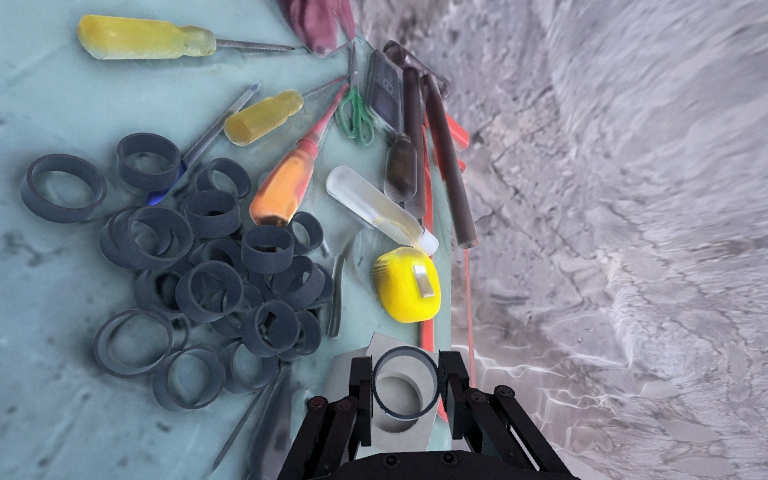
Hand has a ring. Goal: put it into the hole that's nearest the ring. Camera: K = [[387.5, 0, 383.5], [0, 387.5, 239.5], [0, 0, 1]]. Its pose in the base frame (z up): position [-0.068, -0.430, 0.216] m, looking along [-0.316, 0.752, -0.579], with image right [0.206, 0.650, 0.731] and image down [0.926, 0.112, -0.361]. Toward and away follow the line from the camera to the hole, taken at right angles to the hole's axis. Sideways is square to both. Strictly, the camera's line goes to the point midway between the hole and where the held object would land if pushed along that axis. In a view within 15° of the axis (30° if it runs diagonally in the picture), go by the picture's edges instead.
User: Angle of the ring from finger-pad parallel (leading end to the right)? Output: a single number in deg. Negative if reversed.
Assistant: 0
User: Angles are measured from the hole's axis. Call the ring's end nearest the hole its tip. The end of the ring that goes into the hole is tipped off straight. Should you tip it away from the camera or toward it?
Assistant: toward
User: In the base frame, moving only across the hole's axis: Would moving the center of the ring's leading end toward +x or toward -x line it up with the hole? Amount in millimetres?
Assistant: -x, 4 mm
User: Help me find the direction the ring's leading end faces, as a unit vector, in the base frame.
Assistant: [0.14, 0.73, -0.67]
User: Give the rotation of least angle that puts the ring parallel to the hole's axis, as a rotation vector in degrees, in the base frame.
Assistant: [-7, -5, -7]
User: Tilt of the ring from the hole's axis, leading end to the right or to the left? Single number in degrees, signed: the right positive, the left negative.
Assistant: +1
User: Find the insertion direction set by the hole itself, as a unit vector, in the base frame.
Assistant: [0.29, 0.62, -0.73]
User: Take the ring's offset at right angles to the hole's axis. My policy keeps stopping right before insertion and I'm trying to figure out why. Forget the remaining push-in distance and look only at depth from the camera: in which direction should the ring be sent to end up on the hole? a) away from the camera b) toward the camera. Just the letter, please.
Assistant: a
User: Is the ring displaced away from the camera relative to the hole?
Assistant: No
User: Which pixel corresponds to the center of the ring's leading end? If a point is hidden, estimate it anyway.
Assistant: (404, 385)
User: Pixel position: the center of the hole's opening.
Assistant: (393, 400)
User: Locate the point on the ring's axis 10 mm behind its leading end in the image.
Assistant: (405, 382)
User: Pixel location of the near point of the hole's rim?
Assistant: (383, 430)
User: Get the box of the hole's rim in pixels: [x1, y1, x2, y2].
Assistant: [364, 371, 422, 433]
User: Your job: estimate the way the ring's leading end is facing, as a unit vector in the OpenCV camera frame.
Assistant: [0.01, 0.45, 0.89]
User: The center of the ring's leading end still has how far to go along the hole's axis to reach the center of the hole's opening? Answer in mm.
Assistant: 41 mm
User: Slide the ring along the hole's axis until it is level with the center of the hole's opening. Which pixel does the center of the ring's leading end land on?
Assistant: (396, 408)
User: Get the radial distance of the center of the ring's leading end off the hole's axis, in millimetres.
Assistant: 4 mm
